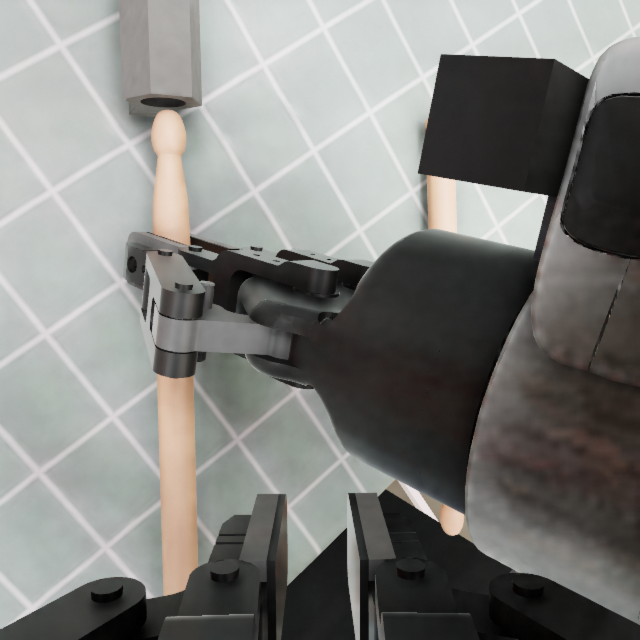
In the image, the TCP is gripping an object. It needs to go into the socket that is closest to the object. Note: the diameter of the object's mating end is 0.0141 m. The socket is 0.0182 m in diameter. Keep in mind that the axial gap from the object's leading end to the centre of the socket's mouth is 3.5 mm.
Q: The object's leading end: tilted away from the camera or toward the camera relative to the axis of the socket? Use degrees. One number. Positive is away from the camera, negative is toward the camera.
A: -0.4
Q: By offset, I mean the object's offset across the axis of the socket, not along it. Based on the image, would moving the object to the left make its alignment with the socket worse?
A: No
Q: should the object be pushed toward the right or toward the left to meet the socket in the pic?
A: toward the left
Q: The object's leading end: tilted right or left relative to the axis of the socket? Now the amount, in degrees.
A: right, 0.3 degrees
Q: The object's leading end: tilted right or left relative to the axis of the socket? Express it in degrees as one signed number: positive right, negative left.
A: 0.3
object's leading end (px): (168, 110)
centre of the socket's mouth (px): (163, 102)
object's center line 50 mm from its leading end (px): (171, 234)
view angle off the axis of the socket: 78.0 degrees
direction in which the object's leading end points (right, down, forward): [0.00, -0.99, -0.11]
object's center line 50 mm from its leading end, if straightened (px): (172, 234)
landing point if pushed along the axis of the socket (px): (167, 101)
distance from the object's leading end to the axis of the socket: 3 mm
